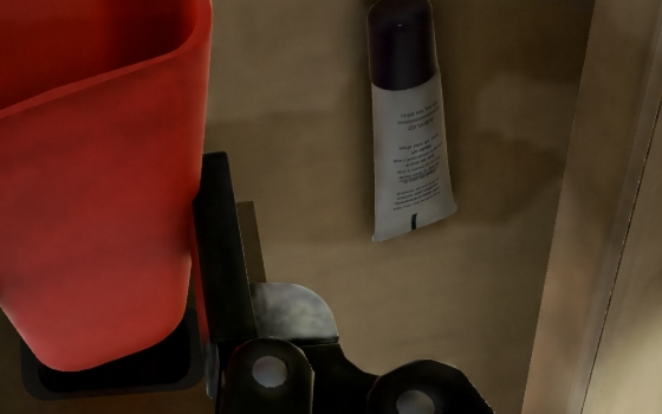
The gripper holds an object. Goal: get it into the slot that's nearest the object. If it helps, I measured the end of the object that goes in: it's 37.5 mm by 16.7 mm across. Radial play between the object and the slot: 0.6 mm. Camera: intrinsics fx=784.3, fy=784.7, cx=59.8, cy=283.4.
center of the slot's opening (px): (114,352)
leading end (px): (110,333)
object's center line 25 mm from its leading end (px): (100,294)
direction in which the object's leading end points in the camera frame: [0.14, 0.40, 0.91]
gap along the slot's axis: 4.5 mm
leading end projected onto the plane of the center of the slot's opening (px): (110,339)
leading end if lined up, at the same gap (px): (113,347)
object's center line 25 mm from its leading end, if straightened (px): (106,299)
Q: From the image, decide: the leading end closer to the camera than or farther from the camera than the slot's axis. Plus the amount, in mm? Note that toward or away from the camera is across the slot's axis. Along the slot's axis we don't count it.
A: 3.6 mm farther
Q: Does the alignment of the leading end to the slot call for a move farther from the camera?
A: no
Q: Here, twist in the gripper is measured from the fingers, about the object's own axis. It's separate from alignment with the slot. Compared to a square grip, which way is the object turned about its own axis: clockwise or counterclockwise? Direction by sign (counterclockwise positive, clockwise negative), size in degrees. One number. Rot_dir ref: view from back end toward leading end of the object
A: 16
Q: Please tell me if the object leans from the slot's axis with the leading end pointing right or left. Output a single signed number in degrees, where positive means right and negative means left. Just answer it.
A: 2
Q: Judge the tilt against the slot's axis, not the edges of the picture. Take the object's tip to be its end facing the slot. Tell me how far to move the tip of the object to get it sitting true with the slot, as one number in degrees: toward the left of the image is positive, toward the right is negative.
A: 2°
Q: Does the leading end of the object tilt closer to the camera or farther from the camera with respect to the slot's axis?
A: closer
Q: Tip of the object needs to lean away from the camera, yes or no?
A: Yes
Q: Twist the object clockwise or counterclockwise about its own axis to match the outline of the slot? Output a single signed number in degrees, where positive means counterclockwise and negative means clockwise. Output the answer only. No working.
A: -15
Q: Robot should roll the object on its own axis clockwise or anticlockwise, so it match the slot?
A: clockwise
